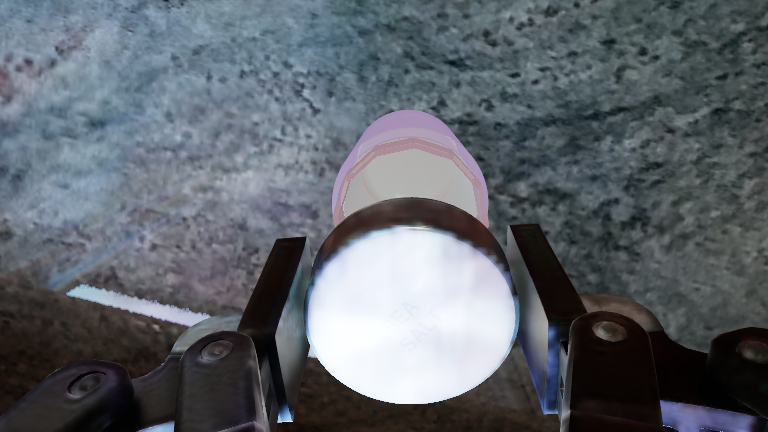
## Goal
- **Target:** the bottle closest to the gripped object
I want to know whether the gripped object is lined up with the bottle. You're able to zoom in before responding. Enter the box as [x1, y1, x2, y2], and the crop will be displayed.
[180, 22, 590, 432]
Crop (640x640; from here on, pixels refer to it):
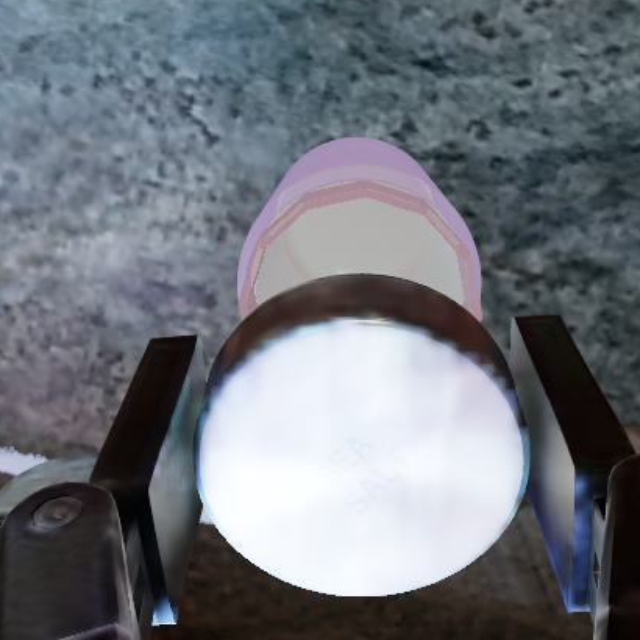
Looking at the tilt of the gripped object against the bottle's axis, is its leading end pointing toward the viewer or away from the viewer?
Toward
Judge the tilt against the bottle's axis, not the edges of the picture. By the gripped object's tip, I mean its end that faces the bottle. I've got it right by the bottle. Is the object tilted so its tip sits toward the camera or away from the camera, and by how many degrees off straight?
Tip toward the camera, 10°
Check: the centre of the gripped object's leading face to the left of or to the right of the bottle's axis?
Left
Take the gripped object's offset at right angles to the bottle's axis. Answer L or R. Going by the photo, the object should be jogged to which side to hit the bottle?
R
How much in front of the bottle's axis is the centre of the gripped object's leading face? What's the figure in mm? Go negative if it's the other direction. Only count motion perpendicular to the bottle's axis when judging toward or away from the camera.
-11
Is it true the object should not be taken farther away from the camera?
Yes
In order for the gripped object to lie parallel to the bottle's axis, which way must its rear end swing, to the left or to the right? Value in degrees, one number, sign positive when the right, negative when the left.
0
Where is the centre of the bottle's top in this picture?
[359, 310]
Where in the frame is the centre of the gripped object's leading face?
[359, 413]
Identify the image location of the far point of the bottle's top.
[364, 423]
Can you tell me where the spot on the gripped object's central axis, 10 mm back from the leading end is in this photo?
[359, 453]
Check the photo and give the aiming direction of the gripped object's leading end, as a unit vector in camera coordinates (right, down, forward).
[0.03, -0.42, 0.91]
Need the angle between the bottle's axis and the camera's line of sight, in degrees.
15
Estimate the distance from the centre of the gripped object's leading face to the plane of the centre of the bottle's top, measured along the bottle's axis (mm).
15
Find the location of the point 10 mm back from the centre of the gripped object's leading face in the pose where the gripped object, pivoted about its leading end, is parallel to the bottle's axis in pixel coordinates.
[360, 441]
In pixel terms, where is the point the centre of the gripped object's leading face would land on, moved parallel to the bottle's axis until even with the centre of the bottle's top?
[358, 378]
